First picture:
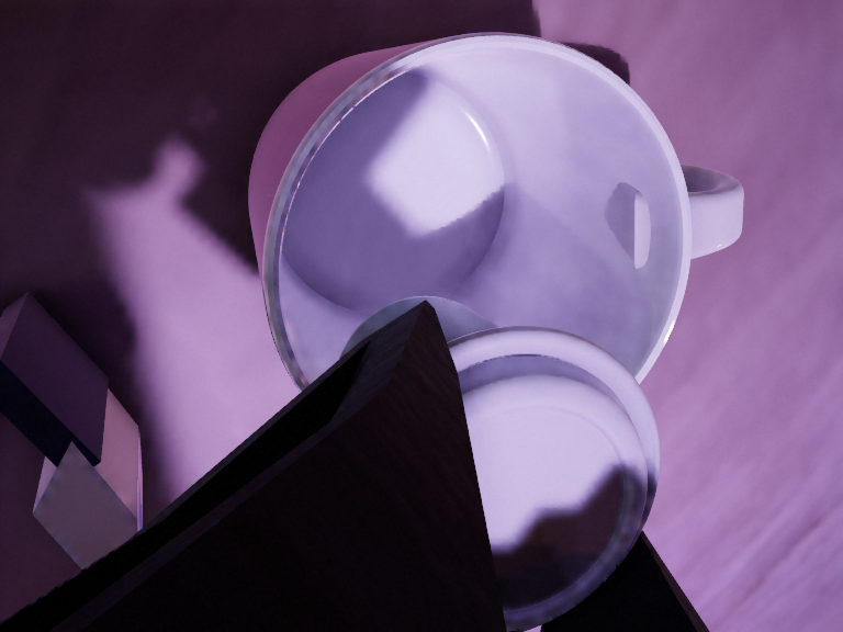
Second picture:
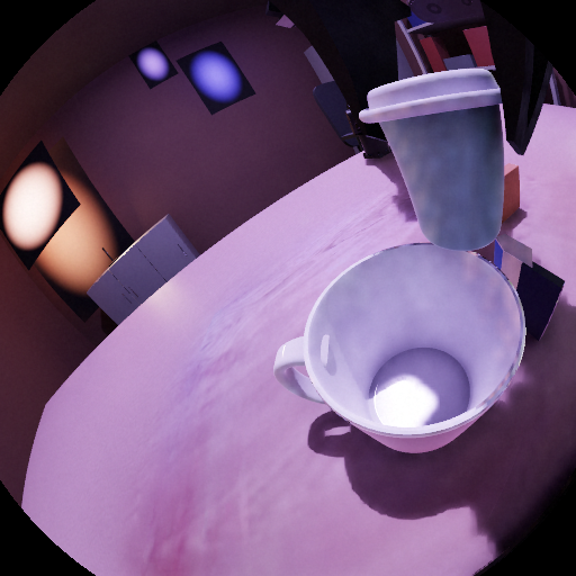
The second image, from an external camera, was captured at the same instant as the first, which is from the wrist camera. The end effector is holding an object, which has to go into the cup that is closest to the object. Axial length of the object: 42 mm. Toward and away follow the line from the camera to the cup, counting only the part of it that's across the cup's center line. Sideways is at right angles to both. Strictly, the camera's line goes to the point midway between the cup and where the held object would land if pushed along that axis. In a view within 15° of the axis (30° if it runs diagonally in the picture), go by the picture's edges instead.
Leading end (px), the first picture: (415, 372)
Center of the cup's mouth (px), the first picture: (494, 271)
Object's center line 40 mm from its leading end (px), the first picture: (516, 507)
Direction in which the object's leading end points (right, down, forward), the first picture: [-0.28, -0.30, 0.91]
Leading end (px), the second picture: (460, 228)
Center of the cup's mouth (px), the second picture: (410, 312)
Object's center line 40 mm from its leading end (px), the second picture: (428, 83)
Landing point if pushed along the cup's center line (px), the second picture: (462, 283)
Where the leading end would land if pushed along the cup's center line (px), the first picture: (379, 326)

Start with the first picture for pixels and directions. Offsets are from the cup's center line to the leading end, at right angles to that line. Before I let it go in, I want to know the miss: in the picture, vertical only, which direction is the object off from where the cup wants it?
Down

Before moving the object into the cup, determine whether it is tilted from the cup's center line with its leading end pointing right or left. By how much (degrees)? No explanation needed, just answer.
0°

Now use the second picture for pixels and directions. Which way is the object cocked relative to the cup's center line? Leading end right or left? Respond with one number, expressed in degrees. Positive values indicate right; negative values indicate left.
0

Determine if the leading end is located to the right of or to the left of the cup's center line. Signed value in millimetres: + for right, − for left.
+18.9

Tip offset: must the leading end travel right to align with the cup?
No
